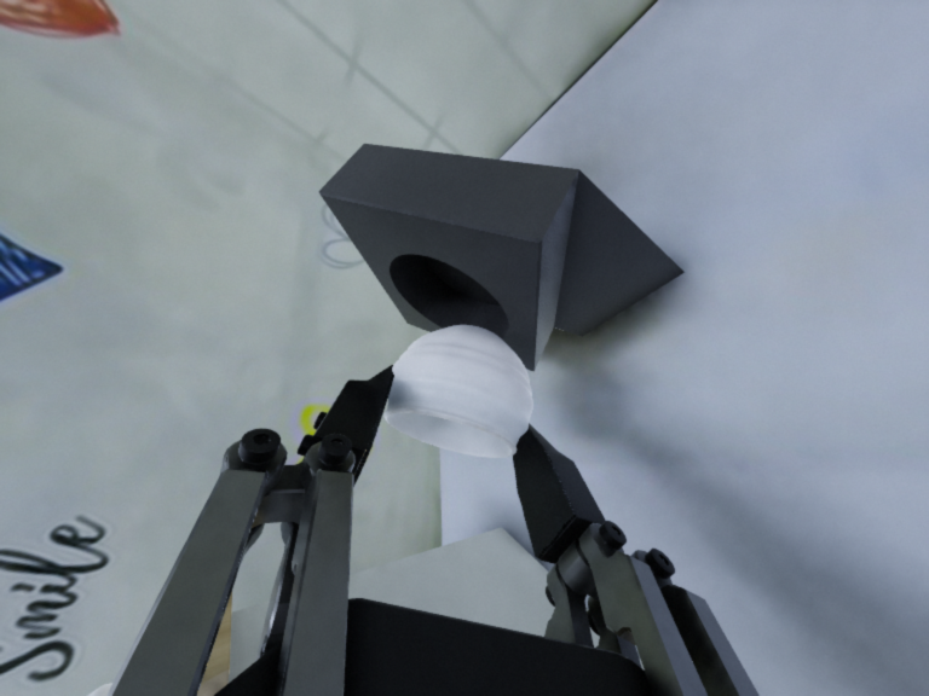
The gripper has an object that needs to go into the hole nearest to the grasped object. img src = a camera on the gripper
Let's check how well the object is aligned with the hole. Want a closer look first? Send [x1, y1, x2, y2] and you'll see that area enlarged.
[370, 150, 700, 480]
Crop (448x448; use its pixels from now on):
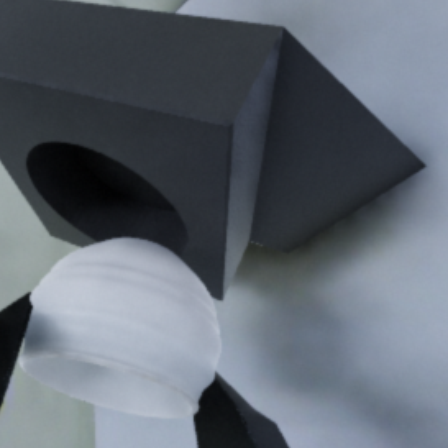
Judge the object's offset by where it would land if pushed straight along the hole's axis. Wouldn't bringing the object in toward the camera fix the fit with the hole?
No
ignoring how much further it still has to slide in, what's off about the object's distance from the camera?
it's too close
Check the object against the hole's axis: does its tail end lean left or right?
Right
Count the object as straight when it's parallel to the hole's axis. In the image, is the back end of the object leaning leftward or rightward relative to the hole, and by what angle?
Rightward, 10°
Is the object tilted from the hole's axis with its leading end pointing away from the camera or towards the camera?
Away
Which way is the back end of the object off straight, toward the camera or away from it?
Toward the camera, by 11°.
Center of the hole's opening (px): (105, 209)
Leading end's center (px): (140, 263)
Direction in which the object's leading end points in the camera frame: [0.24, -0.84, 0.49]
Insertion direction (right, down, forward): [0.45, -0.83, 0.33]
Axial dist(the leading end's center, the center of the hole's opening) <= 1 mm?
No
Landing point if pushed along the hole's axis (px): (158, 230)
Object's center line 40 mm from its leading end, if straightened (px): (84, 368)
